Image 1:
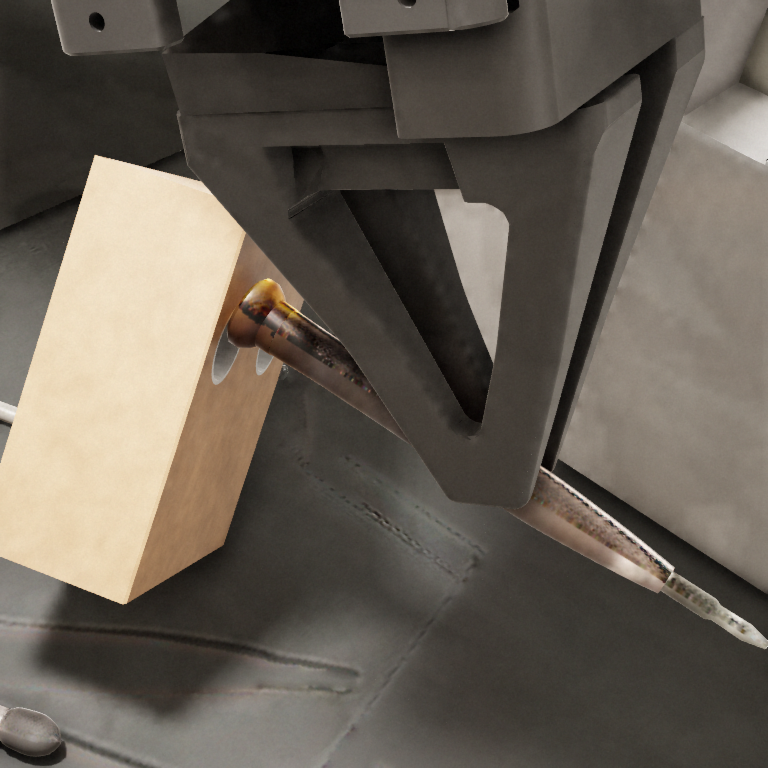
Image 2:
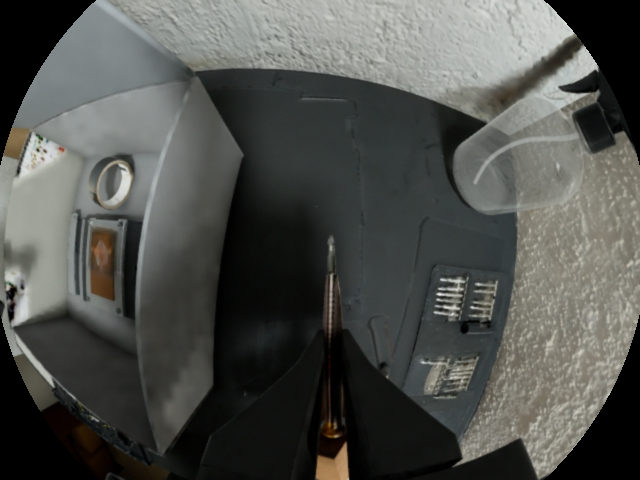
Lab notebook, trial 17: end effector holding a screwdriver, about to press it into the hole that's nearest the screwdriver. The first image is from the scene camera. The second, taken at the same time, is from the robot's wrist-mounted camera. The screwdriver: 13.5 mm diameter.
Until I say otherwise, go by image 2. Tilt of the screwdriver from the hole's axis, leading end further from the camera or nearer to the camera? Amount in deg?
nearer, 8°
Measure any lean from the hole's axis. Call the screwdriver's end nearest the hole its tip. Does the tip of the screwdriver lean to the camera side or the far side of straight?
It leans to the camera side, by 8°.
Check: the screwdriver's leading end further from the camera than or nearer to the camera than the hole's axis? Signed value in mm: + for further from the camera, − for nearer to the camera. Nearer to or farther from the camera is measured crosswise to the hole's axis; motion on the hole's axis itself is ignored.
-8.6
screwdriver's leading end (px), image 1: [244, 306]
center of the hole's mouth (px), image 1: [230, 343]
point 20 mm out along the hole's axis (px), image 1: [331, 379]
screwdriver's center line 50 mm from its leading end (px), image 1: [476, 457]
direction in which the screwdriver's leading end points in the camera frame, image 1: [-0.82, -0.53, 0.19]
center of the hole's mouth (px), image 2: [333, 424]
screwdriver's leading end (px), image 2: [333, 432]
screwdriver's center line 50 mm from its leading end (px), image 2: [333, 351]
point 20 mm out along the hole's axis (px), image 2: [327, 399]
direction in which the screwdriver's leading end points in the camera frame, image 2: [0.02, 0.98, -0.20]
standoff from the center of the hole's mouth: 1.5 mm
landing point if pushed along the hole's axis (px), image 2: [334, 434]
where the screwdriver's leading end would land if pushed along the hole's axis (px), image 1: [236, 304]
